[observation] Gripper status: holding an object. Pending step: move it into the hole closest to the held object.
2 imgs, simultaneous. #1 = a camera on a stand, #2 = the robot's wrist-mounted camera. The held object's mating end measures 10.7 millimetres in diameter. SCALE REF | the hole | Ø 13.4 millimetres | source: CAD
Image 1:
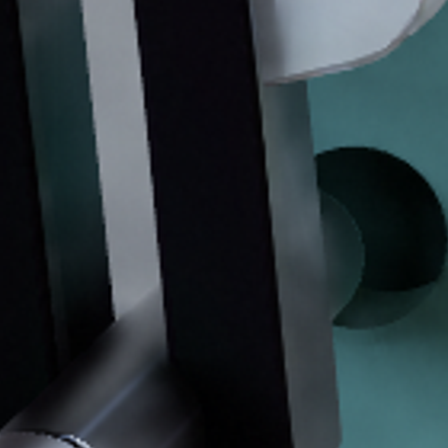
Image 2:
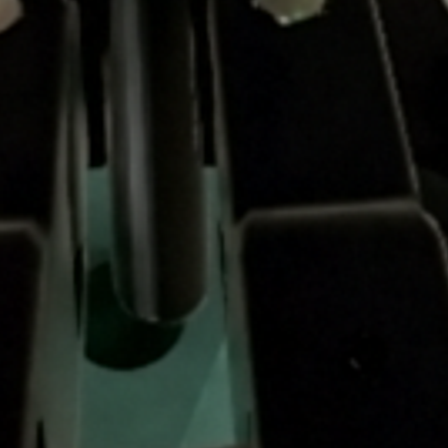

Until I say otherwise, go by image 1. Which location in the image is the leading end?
[295, 251]
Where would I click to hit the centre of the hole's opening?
[356, 237]
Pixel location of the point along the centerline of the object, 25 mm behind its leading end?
[241, 306]
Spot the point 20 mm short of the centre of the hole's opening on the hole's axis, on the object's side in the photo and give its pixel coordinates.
[314, 282]
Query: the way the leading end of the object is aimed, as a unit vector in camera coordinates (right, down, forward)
[0.12, -0.13, 0.98]
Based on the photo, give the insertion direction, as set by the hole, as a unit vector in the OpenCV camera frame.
[0.13, -0.14, 0.98]
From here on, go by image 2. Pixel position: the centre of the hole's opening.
[125, 312]
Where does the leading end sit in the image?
[163, 289]
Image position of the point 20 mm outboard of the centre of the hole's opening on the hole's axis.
[118, 167]
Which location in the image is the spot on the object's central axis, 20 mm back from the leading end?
[155, 144]
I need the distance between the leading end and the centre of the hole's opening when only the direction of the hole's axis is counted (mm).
2.7 mm
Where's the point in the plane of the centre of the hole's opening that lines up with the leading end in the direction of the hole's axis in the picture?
[163, 308]
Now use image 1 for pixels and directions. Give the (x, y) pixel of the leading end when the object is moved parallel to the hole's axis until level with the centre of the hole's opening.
[301, 245]
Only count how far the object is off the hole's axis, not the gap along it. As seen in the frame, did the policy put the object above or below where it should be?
Below
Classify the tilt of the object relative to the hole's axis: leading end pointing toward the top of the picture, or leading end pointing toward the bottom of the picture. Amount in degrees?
down, 0.3 degrees
